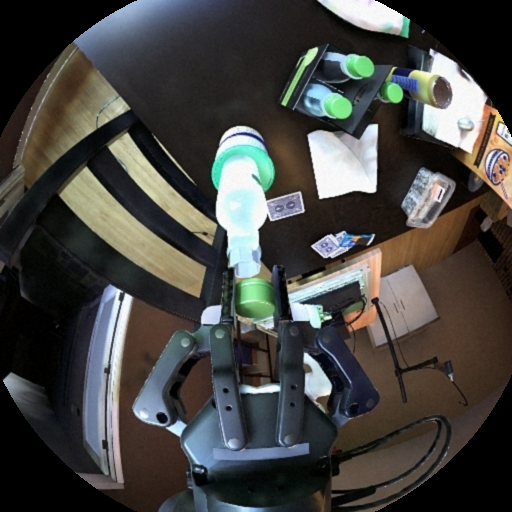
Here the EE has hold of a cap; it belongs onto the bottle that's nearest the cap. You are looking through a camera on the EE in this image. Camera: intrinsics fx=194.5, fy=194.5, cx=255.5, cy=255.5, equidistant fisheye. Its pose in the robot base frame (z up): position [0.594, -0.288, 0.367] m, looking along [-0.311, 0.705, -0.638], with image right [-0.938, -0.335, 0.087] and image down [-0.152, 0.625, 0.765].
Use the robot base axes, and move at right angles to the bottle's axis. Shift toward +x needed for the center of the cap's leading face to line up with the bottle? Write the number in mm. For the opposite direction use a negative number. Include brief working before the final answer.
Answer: Move to the right ≈ -5.0 mm, along [-0.94, -0.35, 0.00]
Move further from the camera ≈ -4.9 mm, along [-0.35, 0.94, 0.00]
x: -5.0 × -0.94 + -4.9 × -0.35 = 6.4 mm
=> +6.4

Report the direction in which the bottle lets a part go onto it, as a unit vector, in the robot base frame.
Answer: [0.00, 0.00, -1.00]

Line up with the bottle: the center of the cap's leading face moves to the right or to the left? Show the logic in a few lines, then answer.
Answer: Leading end at (254, 289), bottle at (245, 269)
Gap along the axis ≈ 13.8 mm
Pushed straight on, it lands at (252, 272)
Its miss has a component of 7.0 px to the right
Scale that way ≈ 1.42 px/mm
Offset = 7.0 / 1.42 = 4.9 mm
=> Left

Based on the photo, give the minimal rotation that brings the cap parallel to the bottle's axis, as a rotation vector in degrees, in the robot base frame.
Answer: [1, -3, 0]

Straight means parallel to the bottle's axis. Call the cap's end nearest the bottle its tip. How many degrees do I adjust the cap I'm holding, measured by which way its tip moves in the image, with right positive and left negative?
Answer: -3°

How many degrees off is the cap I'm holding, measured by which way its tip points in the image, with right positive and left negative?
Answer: 3°

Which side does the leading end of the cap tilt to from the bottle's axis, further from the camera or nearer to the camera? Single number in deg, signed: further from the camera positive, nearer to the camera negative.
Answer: +1

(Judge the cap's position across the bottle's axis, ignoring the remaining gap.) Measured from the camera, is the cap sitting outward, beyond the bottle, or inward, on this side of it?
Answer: Outward

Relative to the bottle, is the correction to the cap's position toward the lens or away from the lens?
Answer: Toward the lens
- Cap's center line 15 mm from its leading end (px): (254, 309)
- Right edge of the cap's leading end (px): (274, 288)
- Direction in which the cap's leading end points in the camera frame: [-0.03, -0.76, 0.65]
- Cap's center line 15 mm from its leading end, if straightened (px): (256, 309)
